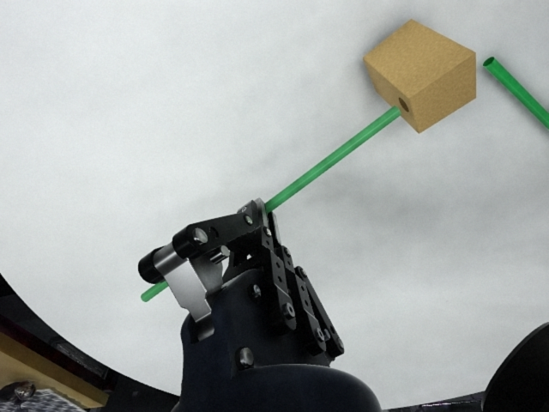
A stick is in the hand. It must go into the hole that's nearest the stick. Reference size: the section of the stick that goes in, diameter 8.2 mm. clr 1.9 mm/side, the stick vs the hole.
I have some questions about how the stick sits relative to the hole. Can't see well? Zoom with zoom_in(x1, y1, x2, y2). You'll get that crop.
zoom_in(340, 50, 440, 150)
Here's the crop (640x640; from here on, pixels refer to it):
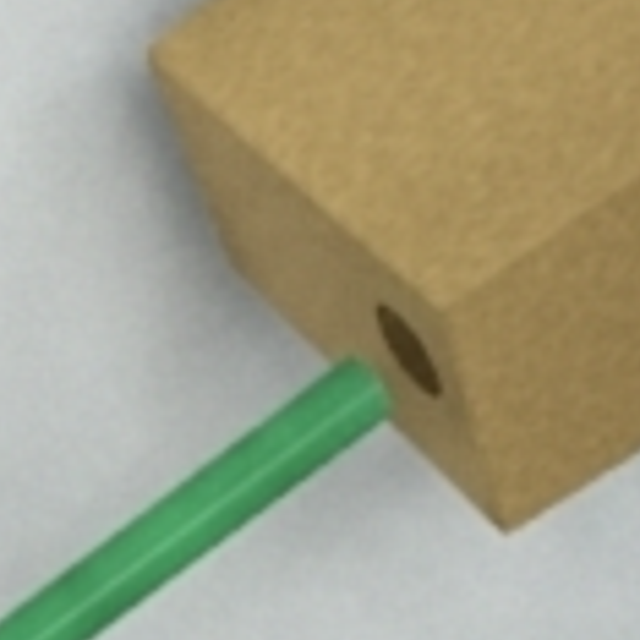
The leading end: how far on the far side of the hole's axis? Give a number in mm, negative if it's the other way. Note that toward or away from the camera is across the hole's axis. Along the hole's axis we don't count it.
-2.7
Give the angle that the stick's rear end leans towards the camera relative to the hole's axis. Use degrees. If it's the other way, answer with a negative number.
10
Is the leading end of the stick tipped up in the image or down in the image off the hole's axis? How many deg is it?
Up, 2°
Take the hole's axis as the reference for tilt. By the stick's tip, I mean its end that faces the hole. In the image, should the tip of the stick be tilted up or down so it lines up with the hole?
down
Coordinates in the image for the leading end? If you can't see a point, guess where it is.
(365, 388)
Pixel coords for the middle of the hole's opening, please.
(408, 350)
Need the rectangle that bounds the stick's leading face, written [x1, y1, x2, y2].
[340, 356, 391, 419]
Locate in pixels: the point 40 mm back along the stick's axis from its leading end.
(53, 619)
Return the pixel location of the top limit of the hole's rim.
(378, 304)
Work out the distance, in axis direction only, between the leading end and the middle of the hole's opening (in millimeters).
5.8 mm
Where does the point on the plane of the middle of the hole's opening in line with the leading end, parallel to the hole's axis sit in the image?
(417, 352)
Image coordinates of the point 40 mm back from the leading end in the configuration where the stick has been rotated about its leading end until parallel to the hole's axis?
(40, 610)
